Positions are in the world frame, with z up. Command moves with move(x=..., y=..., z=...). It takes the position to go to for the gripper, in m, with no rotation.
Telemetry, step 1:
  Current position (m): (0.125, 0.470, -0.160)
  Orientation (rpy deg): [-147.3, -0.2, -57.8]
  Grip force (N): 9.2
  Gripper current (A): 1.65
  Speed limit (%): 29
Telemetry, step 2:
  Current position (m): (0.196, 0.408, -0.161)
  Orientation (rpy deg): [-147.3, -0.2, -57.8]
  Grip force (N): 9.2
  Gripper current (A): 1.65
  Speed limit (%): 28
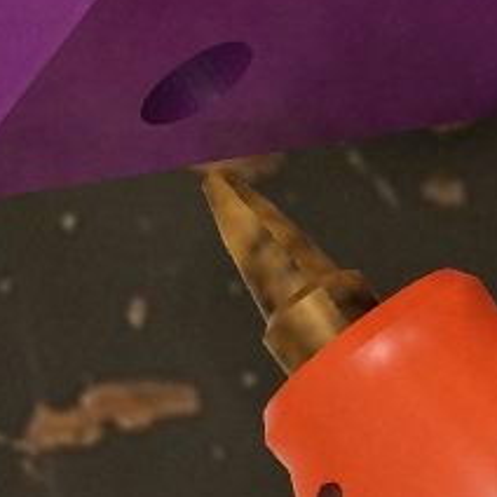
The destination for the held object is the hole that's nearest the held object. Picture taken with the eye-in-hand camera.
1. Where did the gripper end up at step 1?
(0.125, 0.470, -0.160)
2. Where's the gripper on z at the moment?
-0.161
